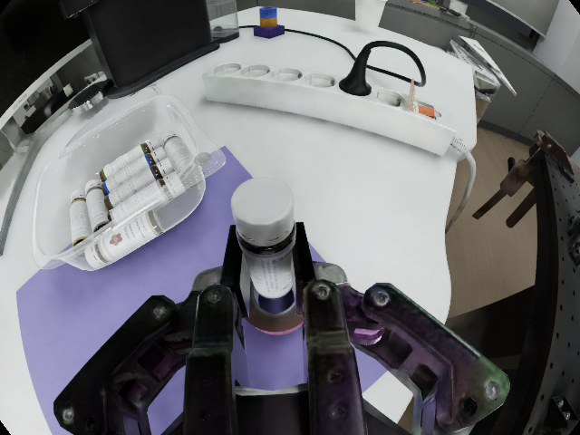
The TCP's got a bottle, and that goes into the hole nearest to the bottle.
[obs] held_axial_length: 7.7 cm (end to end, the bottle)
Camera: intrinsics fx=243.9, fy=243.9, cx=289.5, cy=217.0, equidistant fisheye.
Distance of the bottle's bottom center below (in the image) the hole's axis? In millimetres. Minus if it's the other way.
-4

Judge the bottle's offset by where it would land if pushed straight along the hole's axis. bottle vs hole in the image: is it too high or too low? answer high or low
high

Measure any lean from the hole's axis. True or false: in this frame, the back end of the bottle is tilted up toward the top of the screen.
True

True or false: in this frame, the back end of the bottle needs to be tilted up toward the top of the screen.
False

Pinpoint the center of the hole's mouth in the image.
(275, 292)

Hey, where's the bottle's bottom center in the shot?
(273, 281)

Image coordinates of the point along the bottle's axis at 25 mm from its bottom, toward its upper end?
(270, 264)

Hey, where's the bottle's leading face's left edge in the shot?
(254, 281)

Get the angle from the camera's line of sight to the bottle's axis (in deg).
21

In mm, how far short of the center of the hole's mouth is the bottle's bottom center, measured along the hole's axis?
Can't tell exactly when looking along the axis: probably 1 to 17 mm. A side view would help.

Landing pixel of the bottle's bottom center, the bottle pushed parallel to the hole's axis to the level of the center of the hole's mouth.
(274, 285)

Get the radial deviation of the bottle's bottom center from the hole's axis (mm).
4
